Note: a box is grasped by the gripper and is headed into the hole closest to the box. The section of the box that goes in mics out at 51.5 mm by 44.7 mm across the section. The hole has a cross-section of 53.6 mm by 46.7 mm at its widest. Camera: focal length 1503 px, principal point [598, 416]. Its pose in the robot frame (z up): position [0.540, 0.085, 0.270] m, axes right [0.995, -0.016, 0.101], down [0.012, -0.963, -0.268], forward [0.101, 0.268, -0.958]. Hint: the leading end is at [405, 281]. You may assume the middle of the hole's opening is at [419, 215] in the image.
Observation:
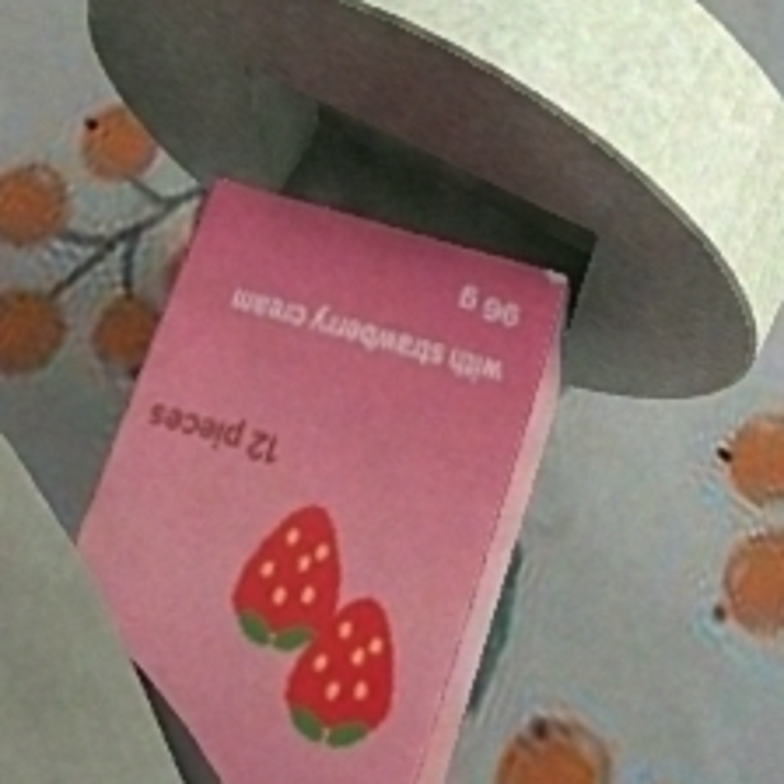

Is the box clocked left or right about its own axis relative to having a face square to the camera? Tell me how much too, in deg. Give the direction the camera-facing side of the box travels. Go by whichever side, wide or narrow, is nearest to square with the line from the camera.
left, 11.6°

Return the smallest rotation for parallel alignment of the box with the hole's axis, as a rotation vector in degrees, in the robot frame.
[0, 0, -9]

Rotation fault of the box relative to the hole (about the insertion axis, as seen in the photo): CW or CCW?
CCW

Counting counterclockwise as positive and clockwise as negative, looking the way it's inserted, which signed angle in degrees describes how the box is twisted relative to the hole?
4.6°

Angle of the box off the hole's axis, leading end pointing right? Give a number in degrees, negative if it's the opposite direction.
-8.9

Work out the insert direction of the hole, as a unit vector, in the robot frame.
[0.44, 0.90, 0.00]

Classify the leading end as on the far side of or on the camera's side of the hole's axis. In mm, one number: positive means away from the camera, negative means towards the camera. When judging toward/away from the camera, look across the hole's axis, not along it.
3

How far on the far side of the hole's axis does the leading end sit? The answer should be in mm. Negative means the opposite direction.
3

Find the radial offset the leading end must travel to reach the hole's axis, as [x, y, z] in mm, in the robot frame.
[-2.0, 1.0, 3.0]

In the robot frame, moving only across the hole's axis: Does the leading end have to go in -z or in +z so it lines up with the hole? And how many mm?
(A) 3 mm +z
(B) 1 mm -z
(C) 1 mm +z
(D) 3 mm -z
A

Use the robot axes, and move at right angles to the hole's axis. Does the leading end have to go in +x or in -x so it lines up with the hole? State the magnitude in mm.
-x, 2 mm

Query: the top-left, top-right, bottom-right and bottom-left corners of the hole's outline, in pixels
[241, 62], [598, 234], [565, 341], [273, 200]

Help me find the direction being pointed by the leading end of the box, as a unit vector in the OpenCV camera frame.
[0.27, -0.92, 0.29]

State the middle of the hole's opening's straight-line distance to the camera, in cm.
22.9 cm

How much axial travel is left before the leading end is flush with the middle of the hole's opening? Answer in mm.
9 mm

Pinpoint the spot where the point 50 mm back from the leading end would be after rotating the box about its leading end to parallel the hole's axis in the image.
[242, 578]

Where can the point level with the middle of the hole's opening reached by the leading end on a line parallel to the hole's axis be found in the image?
[433, 230]
